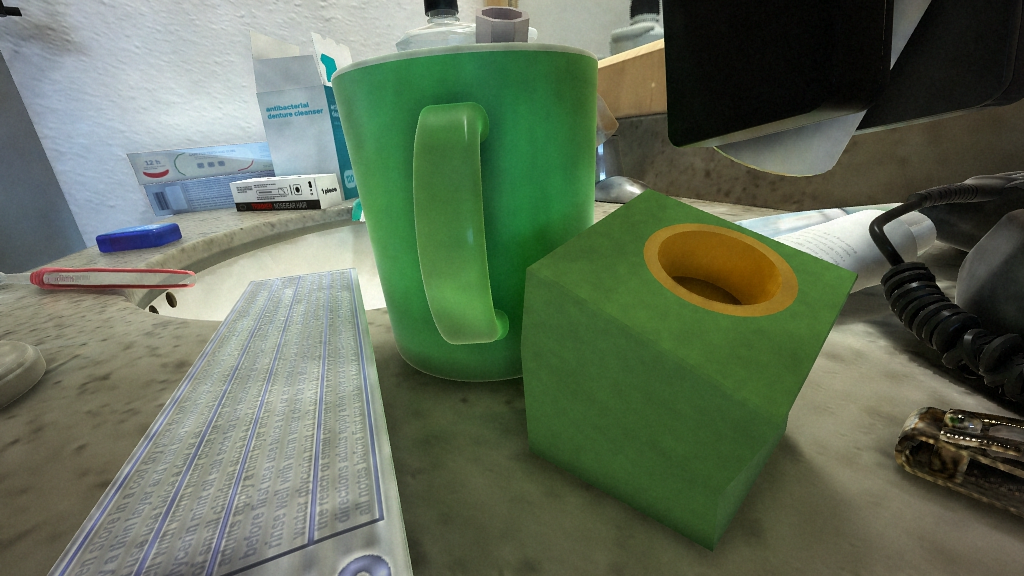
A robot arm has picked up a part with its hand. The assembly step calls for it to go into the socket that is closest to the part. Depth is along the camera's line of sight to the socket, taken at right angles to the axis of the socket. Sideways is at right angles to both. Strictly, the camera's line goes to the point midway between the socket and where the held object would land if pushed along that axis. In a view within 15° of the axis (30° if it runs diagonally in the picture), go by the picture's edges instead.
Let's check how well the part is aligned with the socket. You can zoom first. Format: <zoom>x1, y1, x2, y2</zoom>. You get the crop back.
<zoom>560, 40, 900, 380</zoom>
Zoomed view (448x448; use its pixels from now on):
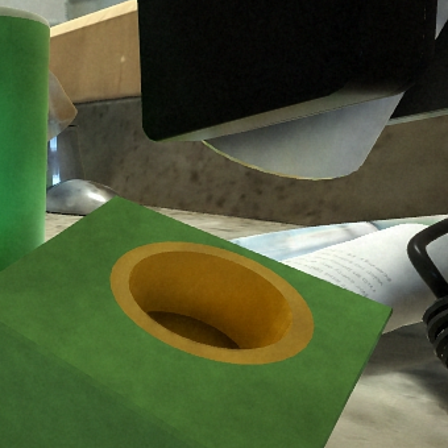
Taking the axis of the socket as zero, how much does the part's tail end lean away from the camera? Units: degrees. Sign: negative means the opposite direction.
-2
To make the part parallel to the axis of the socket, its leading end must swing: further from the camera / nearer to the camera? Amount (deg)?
nearer, 2°
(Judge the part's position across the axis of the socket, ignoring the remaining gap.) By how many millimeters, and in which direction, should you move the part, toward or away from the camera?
3.3 mm away from the camera
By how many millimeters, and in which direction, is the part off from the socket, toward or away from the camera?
3.3 mm toward the camera
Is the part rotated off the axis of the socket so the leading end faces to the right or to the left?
left
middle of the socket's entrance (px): (207, 295)
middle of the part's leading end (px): (269, 138)
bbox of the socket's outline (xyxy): [129, 251, 292, 349]
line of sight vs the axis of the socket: 57°
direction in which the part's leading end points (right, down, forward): [-0.08, 0.70, 0.71]
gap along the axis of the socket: 22.6 mm
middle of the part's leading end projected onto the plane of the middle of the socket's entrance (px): (194, 304)
